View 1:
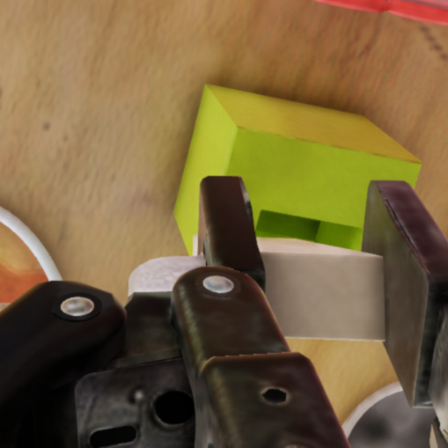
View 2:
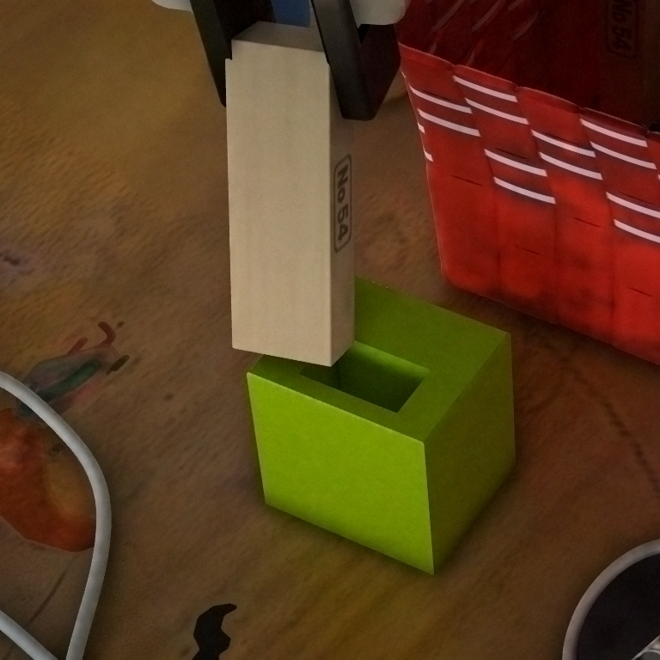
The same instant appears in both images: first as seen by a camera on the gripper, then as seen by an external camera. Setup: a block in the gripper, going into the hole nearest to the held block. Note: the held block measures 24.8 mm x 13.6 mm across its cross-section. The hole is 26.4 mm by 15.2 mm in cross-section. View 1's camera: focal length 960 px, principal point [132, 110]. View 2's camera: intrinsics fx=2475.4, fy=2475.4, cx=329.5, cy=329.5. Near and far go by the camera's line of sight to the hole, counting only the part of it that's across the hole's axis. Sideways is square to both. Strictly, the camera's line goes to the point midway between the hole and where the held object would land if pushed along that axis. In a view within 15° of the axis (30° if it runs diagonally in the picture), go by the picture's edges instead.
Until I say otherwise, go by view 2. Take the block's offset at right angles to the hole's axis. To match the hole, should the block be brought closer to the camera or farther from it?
Closer

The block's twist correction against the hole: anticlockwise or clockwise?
The twist correction is clockwise.

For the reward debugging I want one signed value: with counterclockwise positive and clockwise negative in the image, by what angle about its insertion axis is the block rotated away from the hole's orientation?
9°

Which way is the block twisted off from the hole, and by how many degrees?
Counterclockwise, 9°

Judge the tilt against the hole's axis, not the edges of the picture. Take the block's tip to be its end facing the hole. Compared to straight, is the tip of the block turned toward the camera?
Yes

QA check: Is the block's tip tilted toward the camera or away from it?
The tip is tilted 19° toward the camera.

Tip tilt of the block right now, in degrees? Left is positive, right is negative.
+5°

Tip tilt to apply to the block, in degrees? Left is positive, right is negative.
-5°

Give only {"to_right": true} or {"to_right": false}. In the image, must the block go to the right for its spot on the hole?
{"to_right": true}
